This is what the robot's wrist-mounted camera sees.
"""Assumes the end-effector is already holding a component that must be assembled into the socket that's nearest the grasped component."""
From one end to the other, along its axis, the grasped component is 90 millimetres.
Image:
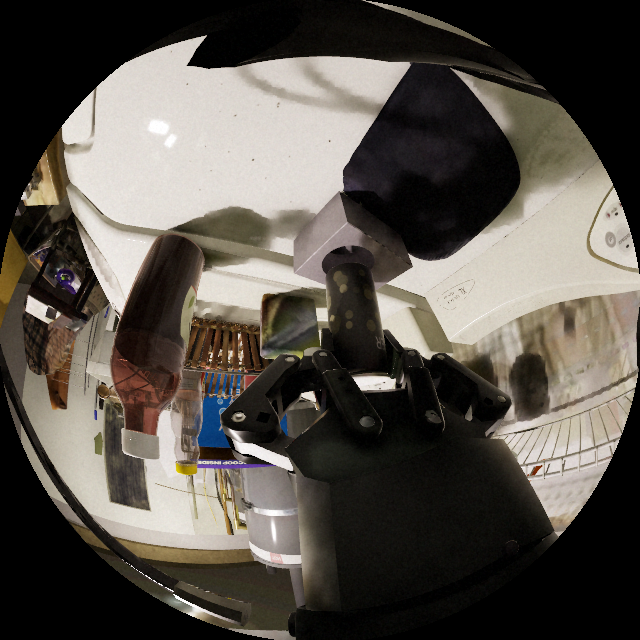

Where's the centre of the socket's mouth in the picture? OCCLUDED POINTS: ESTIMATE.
[348, 264]
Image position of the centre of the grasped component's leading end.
[348, 275]
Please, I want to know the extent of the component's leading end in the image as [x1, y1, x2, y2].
[325, 261, 371, 288]
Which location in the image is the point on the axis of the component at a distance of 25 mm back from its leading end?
[352, 301]
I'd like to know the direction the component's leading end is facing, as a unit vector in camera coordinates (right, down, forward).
[-0.07, -0.91, 0.41]
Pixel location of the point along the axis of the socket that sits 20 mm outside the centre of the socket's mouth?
[352, 283]
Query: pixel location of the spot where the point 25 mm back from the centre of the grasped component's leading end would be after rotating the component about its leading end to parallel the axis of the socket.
[352, 300]
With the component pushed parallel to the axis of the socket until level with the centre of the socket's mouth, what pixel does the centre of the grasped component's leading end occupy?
[347, 269]
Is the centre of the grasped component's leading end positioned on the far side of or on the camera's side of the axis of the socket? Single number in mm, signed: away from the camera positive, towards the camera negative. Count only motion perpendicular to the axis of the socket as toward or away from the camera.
+6.9
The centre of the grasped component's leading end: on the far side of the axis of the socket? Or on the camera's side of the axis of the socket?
Far side
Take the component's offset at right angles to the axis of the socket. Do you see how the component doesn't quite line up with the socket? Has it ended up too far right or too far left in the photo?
It's ended up too far left.
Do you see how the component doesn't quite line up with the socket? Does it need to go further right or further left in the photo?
It needs to go further right.
